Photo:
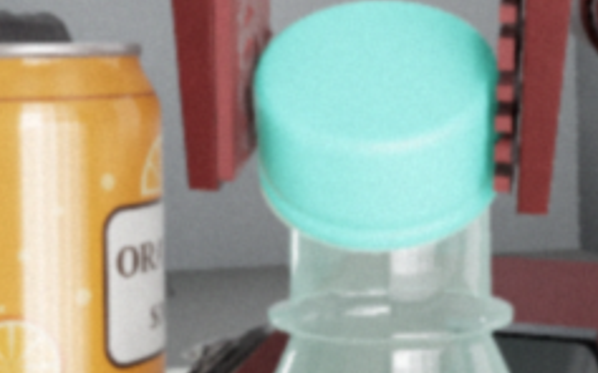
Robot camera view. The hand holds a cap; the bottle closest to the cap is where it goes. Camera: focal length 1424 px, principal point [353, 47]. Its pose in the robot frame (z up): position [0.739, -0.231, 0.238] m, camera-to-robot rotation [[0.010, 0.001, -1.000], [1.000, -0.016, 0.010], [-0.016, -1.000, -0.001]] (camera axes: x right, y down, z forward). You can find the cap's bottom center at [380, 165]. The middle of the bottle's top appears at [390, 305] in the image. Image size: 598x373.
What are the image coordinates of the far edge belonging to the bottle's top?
[389, 285]
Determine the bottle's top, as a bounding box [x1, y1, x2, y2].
[268, 285, 512, 329]
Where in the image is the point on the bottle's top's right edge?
[513, 304]
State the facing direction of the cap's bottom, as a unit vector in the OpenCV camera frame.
[0.05, 0.80, 0.60]
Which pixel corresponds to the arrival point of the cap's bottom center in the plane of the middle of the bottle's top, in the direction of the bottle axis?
[383, 308]
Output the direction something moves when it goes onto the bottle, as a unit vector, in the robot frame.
[0.00, 0.00, -1.00]
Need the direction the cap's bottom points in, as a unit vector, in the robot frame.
[-0.60, 0.04, -0.80]
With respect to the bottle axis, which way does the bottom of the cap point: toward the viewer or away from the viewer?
away
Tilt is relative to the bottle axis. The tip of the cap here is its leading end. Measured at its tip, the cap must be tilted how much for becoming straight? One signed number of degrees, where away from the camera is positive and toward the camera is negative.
-37°
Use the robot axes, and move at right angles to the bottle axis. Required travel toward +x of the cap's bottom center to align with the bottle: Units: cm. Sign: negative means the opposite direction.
-0.21
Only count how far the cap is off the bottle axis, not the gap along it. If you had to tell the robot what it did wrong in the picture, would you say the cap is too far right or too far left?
I'd say it's too far left.
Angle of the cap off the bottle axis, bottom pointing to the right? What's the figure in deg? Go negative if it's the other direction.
+1
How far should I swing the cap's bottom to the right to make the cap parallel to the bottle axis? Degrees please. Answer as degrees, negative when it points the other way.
-1
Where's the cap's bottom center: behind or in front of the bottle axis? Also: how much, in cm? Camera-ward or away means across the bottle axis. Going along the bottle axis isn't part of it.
in front, 0.22 cm
